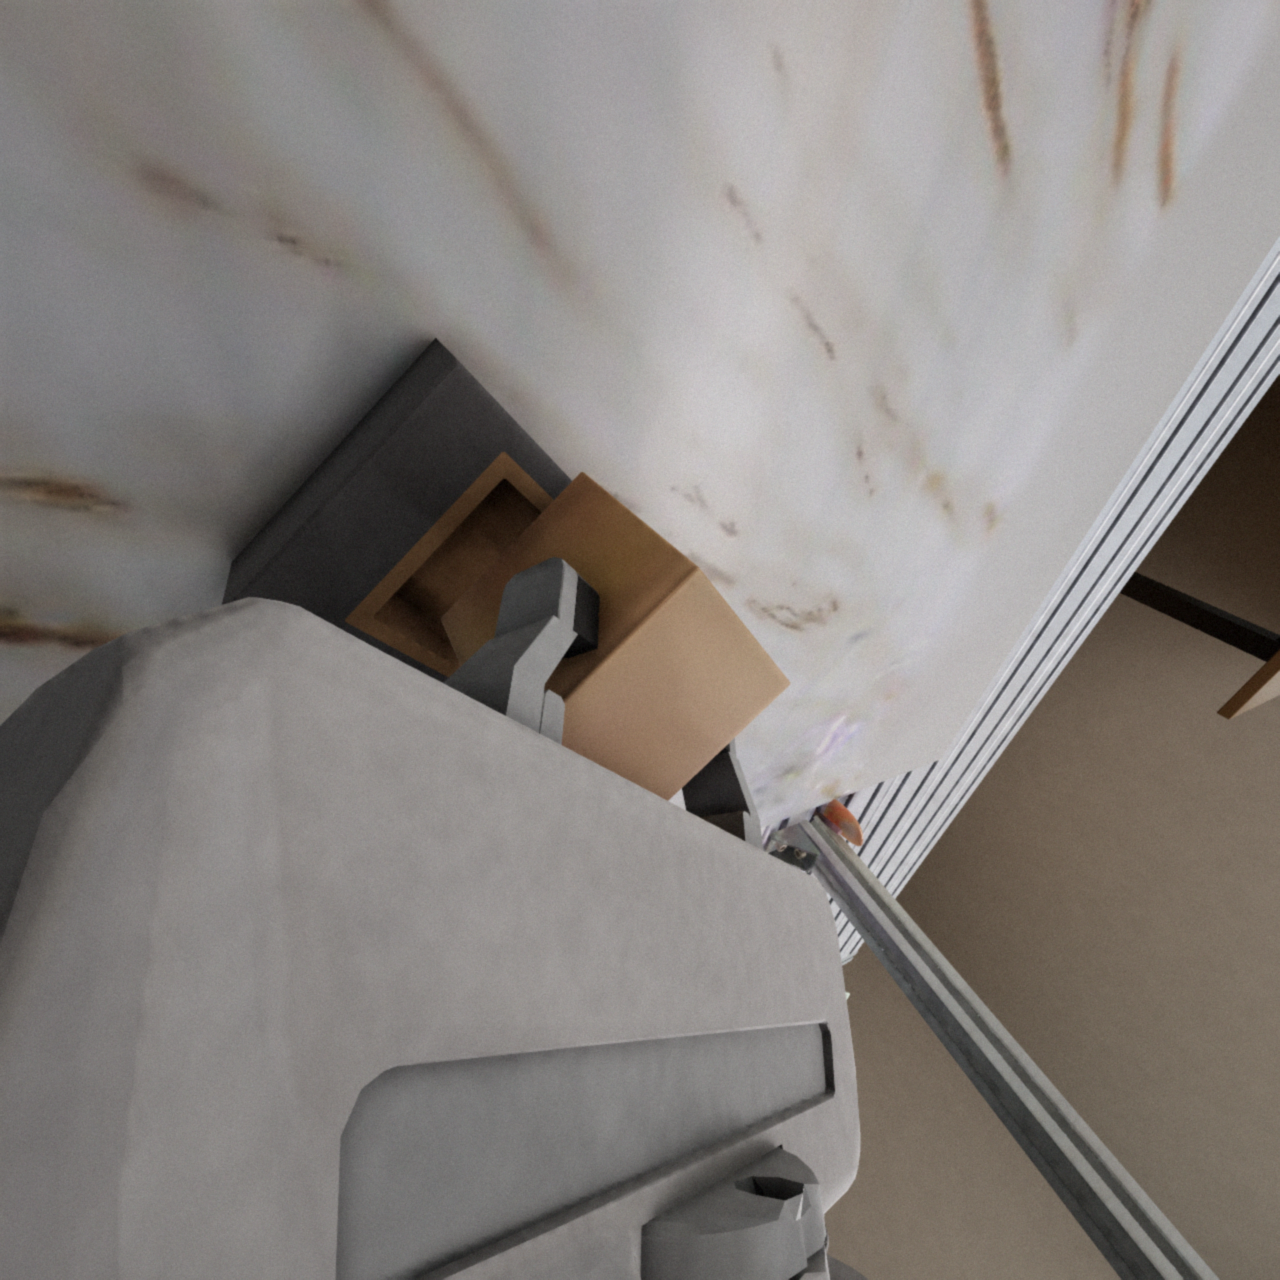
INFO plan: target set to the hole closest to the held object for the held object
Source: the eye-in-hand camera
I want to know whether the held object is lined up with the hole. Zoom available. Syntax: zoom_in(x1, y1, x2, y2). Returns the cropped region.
zoom_in(210, 270, 860, 920)
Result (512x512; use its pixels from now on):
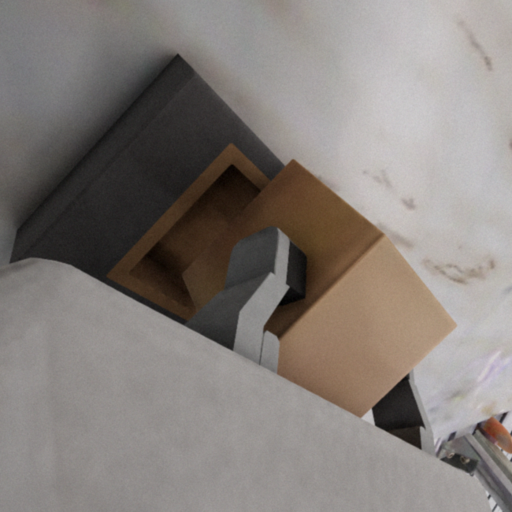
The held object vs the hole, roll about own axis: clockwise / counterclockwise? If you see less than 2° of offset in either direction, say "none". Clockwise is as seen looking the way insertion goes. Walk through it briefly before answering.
Across its leading end, its midline runs from (235,310) to (337,208)
Matched to the hole, that would run from (236,311) to (336,207)
So it's rolled about 1° clockwise
So: none
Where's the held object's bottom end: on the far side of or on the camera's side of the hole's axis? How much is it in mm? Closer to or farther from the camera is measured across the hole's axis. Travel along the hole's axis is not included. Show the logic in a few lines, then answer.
Leading end at (285,260), hole at (234,260)
Gap along the axis ≈ 20.9 mm
Pushed straight in, it lands at (270,236)
Its miss has a component of 3.9 px towards the camera
Scale that way ≈ 1.88 px/mm
Offset = 3.9 / 1.88 = 2.1 mm
So: Camera's side, 2.1 mm
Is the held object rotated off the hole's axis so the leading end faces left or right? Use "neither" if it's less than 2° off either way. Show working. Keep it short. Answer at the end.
Leading end at (285,260)
50 mm back along its center line: (342,333)
If it were straight, that would be at (337,337)
The difference has a component of 6.5 px right
At about 3.01 px/mm, that's 6.5 / 3.01 = 2.2 mm
Its tail end leans asin(2.2 / 50) = 3° that way, so its leading end points left
So: Left
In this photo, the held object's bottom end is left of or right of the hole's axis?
Right
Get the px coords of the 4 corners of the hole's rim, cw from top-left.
(231,163), (324,249), (236,335), (125,274)
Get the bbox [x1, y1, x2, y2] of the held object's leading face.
[178, 157, 372, 339]
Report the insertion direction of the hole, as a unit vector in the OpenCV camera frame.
[-0.43, -0.56, 0.71]
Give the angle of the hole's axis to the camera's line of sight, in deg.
34°
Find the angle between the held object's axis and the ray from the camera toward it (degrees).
37°
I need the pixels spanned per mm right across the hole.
2.3
